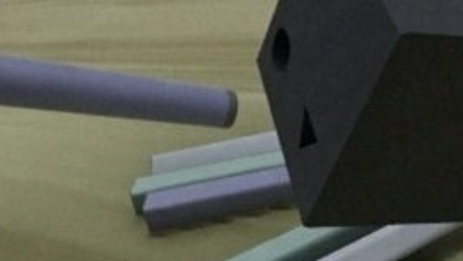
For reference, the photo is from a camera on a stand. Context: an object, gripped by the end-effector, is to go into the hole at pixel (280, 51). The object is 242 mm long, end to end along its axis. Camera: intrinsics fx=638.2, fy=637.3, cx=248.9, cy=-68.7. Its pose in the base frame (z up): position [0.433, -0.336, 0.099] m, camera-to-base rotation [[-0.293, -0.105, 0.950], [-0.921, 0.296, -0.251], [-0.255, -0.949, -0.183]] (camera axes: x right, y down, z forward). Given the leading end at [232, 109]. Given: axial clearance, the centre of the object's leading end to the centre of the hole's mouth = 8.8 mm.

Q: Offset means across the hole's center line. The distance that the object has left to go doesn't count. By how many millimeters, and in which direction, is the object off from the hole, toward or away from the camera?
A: 8.8 mm toward the camera
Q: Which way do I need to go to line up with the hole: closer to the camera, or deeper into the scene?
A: Deeper into the scene.
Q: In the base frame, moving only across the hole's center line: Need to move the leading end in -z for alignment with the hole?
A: no
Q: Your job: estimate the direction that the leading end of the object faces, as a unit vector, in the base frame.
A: [0.02, -0.87, -0.50]
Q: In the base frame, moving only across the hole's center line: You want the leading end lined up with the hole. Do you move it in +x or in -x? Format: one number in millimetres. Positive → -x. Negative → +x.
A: -10.4
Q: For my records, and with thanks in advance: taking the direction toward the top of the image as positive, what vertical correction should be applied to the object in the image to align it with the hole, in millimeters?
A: +6.7 mm
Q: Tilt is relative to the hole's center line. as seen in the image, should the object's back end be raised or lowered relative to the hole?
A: it should be lowered.
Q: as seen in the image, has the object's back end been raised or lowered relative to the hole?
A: it's been raised.
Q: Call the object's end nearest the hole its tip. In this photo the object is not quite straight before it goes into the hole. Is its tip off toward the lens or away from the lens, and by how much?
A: Away from the lens, 3°
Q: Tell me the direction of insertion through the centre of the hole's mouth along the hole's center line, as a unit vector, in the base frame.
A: [0.00, -0.92, -0.40]
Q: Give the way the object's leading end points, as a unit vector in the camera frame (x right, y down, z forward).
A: [0.92, 0.21, 0.33]
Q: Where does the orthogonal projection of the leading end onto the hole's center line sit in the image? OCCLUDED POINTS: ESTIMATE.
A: [213, 48]
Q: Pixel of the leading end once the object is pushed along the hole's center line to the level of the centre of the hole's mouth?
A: [308, 111]
